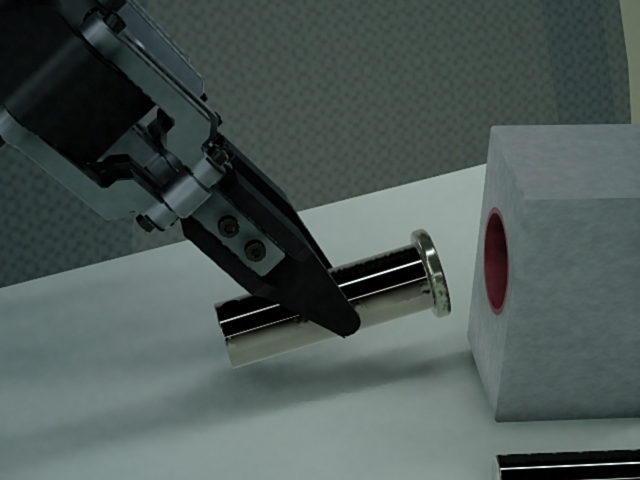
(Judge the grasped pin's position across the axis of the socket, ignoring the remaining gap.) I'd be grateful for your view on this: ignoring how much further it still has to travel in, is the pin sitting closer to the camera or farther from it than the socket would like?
farther

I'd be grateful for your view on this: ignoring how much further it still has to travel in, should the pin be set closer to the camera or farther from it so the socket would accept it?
closer

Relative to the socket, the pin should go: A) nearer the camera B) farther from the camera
A

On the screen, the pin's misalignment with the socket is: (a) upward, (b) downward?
(b) downward

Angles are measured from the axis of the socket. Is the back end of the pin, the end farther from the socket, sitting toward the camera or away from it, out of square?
Away from it

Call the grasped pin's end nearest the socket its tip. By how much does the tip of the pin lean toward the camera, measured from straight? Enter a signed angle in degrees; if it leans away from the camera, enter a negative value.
3°

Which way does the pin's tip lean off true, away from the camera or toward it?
Toward

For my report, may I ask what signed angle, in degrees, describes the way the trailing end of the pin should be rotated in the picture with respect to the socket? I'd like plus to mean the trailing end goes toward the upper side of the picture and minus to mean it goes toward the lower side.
+15°

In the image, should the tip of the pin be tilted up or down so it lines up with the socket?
down

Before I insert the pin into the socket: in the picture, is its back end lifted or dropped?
Dropped
